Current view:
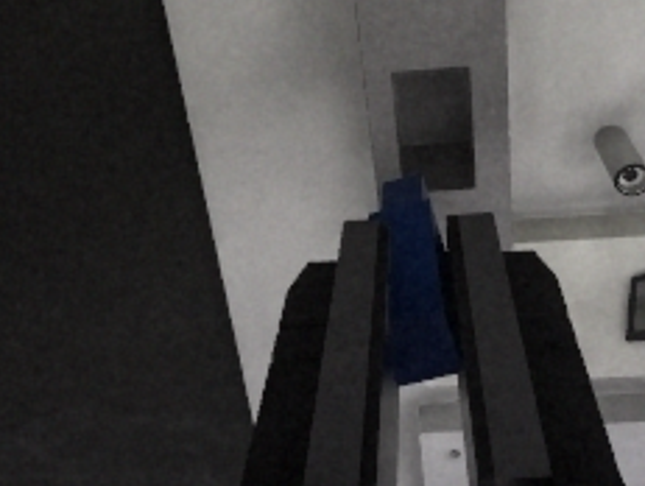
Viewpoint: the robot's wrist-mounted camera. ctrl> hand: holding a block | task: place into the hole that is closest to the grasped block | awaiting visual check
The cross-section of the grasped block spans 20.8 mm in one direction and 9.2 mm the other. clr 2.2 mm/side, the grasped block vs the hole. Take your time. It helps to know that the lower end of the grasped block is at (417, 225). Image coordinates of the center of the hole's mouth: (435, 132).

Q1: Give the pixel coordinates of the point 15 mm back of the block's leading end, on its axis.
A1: (418, 289)

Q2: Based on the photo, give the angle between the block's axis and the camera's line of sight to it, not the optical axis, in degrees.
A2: 34.3

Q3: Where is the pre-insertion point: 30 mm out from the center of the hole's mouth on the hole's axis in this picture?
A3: (447, 258)

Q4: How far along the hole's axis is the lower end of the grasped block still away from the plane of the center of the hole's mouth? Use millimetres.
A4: 12 mm

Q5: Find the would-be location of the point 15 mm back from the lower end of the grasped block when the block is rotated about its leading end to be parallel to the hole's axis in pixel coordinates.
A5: (420, 299)

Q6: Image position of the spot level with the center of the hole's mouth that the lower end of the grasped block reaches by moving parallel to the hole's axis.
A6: (415, 178)

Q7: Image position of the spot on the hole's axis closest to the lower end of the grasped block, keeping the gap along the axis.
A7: (439, 175)

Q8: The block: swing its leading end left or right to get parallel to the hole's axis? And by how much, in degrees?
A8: 0.5° left

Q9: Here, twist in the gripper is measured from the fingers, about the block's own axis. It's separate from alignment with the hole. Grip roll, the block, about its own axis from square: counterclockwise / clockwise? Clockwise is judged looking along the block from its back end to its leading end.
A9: Counterclockwise

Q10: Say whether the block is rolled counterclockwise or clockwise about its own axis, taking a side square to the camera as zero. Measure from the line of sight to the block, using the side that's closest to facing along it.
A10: Counterclockwise

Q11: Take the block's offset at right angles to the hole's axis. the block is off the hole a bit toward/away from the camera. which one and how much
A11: away, 9 mm

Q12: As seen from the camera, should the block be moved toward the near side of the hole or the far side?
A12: near

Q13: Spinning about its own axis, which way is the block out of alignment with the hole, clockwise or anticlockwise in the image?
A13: It's out anticlockwise.

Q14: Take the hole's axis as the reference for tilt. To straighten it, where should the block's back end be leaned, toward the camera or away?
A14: It should be leaned away from the camera.
